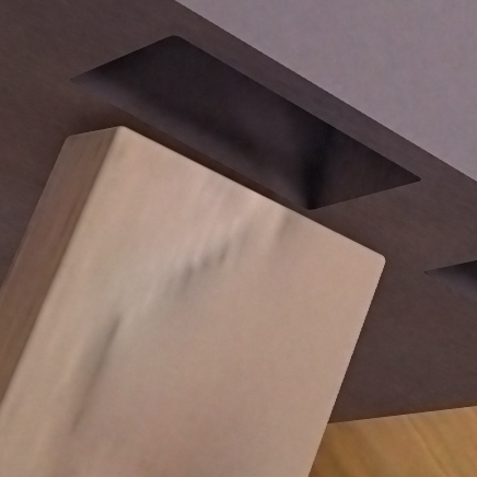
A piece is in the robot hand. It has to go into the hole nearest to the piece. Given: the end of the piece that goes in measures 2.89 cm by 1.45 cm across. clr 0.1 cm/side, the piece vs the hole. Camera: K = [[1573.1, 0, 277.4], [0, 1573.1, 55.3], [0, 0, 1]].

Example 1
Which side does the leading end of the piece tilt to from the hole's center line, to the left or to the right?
Right
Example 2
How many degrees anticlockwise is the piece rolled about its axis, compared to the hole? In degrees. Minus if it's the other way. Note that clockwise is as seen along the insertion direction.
+10
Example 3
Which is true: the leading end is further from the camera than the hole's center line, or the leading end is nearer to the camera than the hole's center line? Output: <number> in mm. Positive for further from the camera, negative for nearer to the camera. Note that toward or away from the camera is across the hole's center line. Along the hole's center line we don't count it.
+2
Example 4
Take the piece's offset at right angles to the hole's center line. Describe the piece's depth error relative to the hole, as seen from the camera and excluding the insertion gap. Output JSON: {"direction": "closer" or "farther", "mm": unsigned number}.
{"direction": "farther", "mm": 2}
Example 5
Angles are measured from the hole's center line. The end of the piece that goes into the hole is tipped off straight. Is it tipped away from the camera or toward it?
toward
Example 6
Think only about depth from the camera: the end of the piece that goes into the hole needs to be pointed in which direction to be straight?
Away from the camera
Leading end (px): (226, 194)
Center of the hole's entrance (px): (248, 130)
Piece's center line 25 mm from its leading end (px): (123, 453)
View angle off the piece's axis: 79 deg
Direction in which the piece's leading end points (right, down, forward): [0.36, -0.89, 0.29]
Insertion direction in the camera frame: [0.19, -0.86, 0.47]
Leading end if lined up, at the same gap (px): (235, 188)
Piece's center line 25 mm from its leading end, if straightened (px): (166, 458)
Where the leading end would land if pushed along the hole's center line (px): (239, 137)
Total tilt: 14 deg
